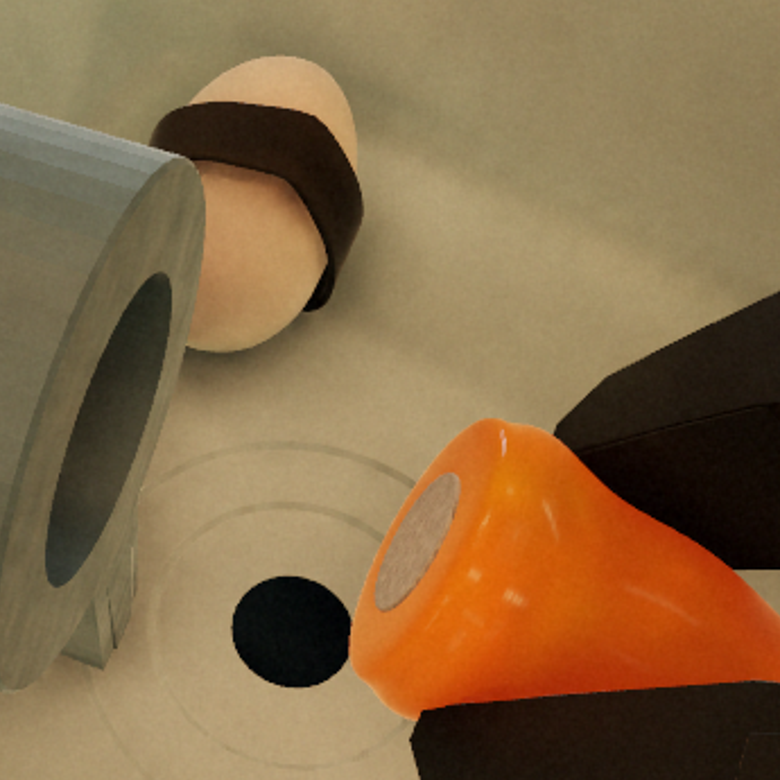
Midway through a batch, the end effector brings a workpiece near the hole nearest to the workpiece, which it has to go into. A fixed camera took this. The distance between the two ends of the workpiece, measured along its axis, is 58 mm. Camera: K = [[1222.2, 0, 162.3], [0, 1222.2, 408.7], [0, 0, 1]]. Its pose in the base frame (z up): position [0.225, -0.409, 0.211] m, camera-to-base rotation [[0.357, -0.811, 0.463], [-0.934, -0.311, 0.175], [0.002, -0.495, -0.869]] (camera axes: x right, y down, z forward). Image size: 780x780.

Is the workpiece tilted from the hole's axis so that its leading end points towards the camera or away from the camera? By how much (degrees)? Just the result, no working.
13° towards

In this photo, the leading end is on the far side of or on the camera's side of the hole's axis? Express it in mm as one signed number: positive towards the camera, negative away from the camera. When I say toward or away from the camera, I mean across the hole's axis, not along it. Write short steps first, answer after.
Leading end at (413, 539), hole at (113, 429)
Gap along the axis ≈ 33.1 mm
Pushed straight in, it lands at (114, 437)
Its miss has a component of 3.9 px away from the camera
Scale that way ≈ 1.94 px/mm
Offset = 3.9 / 1.94 = 2.0 mm
Answer: -2.0

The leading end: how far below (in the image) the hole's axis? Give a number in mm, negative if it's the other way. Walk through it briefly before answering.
Leading end at (413, 539), hole at (113, 429)
Gap along the axis ≈ 33.1 mm
Pushed straight in, it lands at (114, 437)
Its miss has a component of 7.3 px down in the image
Scale that way ≈ 9.41 px/mm
Offset = 7.3 / 9.41 = 0.8 mm
Answer: 0.8

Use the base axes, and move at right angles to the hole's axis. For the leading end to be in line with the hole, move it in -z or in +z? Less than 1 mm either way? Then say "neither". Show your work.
Move down in the image ≈ -0.8 mm, along [-0.90, 0.00, -0.44]
Move away from the camera ≈ -2.0 mm, along [0.44, 0.00, -0.90]
z: -0.8 × -0.44 + -2.0 × -0.9 = 2.2 mm
Answer: +z

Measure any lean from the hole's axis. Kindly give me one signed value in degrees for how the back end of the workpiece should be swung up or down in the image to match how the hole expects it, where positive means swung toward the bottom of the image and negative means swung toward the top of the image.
-10°

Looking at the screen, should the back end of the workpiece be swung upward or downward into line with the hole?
upward

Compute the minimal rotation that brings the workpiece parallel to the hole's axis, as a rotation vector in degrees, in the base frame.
[-16, 0, 3]

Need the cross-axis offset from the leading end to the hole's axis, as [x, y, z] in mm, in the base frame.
[-0.2, 0.0, 2.1]
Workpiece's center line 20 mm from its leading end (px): (582, 631)
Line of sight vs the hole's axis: 78°
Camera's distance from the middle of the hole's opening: 12.9 cm
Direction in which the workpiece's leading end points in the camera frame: [-0.88, -0.48, -0.04]
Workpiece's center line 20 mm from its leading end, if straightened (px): (608, 605)
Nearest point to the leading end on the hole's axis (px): (417, 532)
